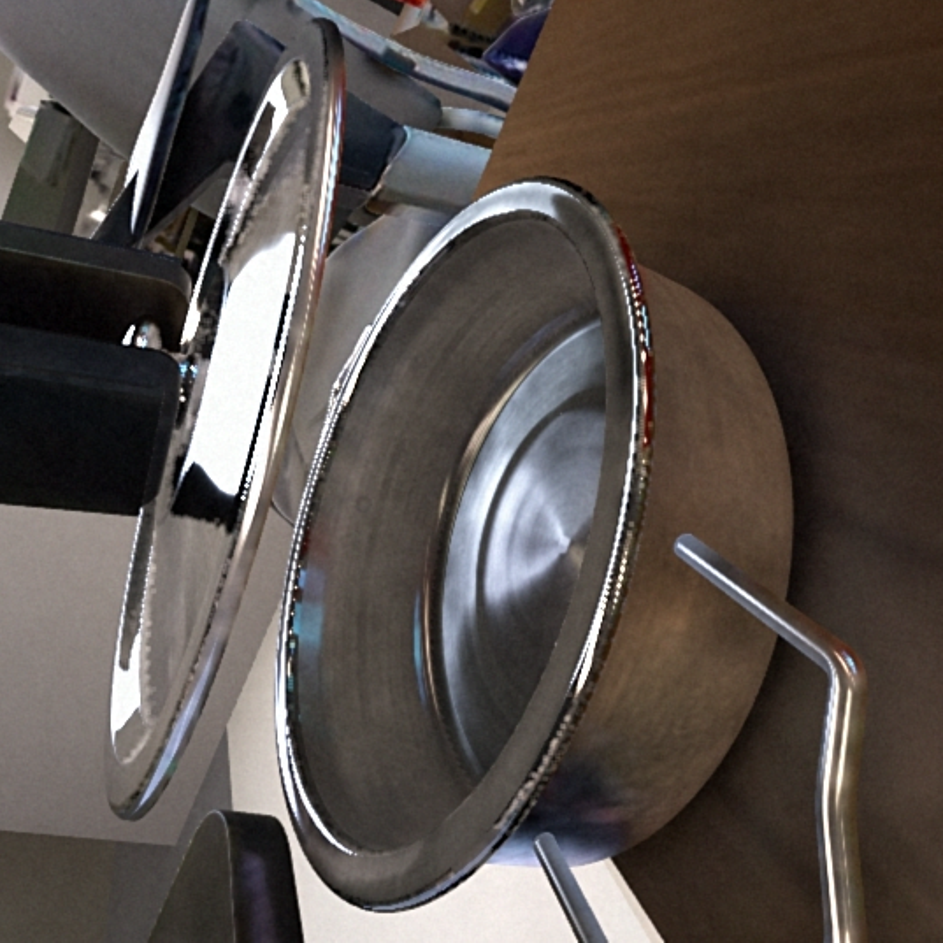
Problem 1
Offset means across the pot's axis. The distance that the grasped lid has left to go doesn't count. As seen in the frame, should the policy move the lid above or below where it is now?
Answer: Below

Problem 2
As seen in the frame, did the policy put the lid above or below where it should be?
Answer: Above

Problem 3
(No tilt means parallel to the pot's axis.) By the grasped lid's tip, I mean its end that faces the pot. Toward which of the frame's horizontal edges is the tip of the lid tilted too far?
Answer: Toward the top edge

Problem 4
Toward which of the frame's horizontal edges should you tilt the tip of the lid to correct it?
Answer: Toward the bottom edge

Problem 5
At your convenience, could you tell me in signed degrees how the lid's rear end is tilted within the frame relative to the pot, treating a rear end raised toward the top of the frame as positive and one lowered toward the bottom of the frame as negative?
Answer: -4.7°
